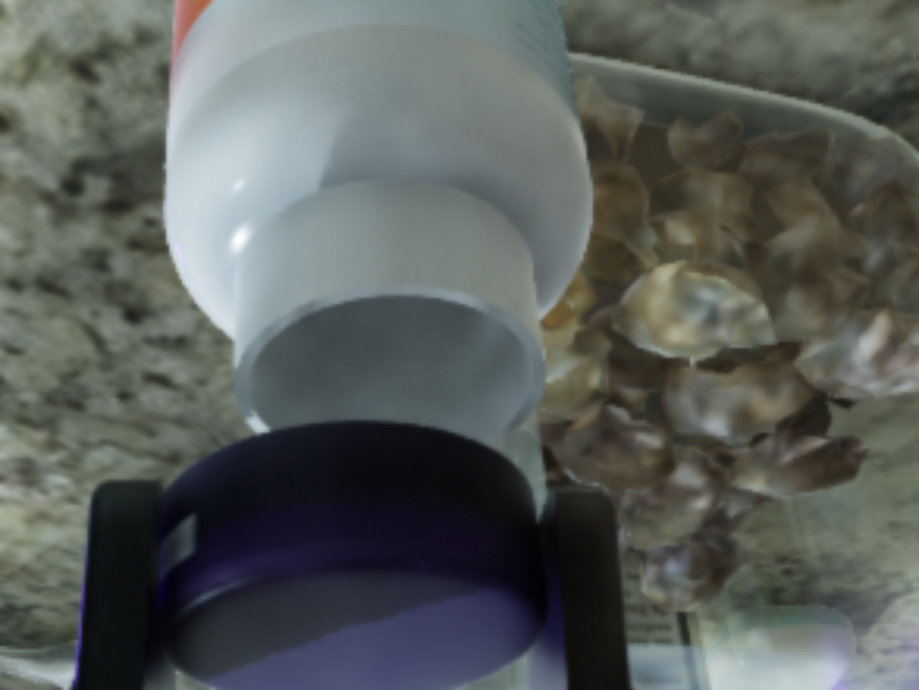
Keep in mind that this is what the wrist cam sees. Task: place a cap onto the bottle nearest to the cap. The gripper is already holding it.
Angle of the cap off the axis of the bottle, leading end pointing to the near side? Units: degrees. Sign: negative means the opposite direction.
3
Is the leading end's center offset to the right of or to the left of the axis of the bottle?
Left
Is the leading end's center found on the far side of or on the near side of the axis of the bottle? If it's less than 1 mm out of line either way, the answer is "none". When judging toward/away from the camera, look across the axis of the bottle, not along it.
Far side
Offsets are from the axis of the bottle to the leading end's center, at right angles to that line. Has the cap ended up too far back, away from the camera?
Yes
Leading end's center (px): [348, 515]
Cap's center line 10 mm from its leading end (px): [352, 601]
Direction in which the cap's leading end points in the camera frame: [-0.07, -0.87, 0.50]
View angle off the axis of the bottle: 54°
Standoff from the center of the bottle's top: 12.7 mm
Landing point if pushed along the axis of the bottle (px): [344, 418]
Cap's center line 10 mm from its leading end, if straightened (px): [351, 598]
